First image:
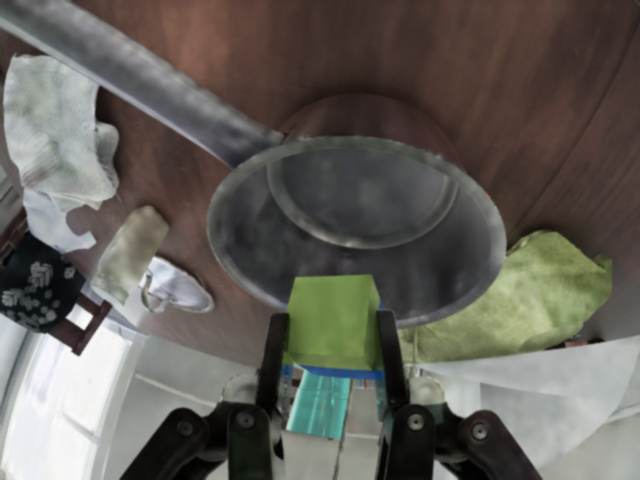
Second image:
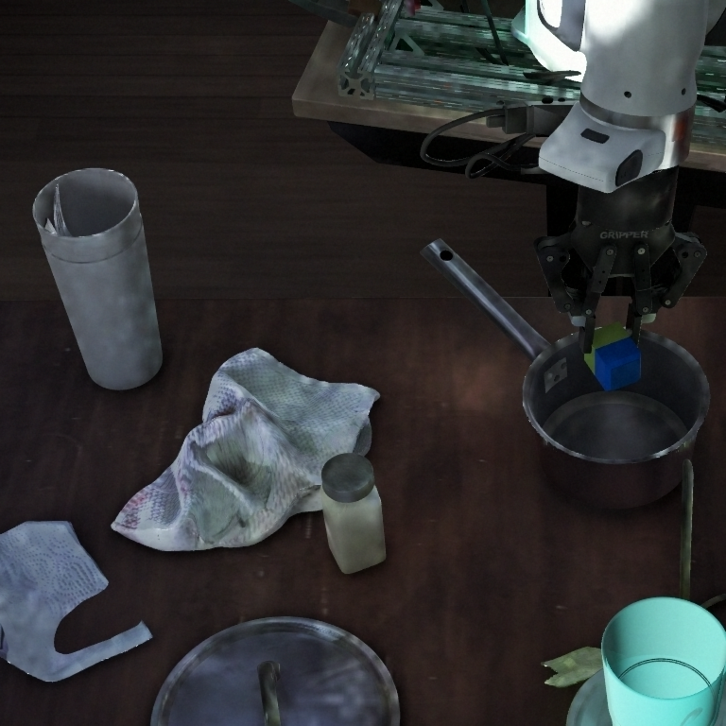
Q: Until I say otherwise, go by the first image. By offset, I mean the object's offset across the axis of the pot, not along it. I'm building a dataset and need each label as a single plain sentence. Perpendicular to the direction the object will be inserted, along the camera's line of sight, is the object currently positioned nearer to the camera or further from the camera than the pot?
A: It is positioned nearer to the camera.
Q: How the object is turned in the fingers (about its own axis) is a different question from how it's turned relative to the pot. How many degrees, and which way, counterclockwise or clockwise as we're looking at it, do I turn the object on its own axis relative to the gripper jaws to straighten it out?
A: 16 degrees clockwise
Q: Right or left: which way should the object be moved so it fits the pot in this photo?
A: right
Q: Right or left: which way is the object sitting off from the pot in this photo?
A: left
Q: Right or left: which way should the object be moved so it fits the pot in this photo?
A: right
